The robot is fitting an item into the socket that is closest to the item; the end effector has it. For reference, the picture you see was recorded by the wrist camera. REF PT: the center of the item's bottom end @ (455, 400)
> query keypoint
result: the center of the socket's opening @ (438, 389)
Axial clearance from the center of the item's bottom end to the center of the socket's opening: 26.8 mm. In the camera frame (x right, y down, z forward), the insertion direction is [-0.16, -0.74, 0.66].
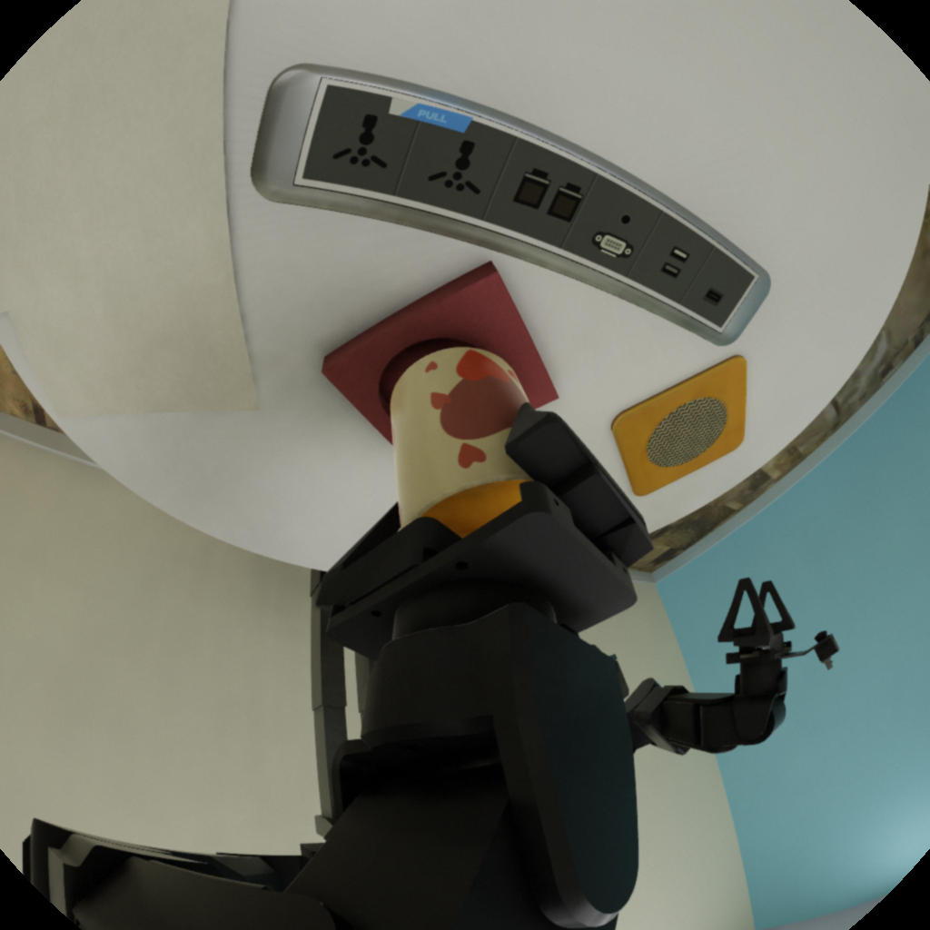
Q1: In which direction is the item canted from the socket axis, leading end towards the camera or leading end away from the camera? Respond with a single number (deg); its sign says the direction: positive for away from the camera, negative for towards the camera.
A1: -1
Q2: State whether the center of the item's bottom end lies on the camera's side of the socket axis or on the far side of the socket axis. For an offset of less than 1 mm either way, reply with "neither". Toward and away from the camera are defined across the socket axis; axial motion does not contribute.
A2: camera's side
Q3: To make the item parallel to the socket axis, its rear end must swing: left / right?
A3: left
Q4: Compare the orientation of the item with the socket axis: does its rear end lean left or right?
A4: right
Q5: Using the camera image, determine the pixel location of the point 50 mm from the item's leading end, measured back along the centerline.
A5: (471, 459)
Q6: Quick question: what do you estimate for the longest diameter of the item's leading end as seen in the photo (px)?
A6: 127 px
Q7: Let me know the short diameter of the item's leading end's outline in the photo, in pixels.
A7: 96 px
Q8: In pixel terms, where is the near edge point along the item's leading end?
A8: (445, 347)
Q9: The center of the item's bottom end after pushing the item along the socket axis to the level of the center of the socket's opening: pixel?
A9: (449, 375)
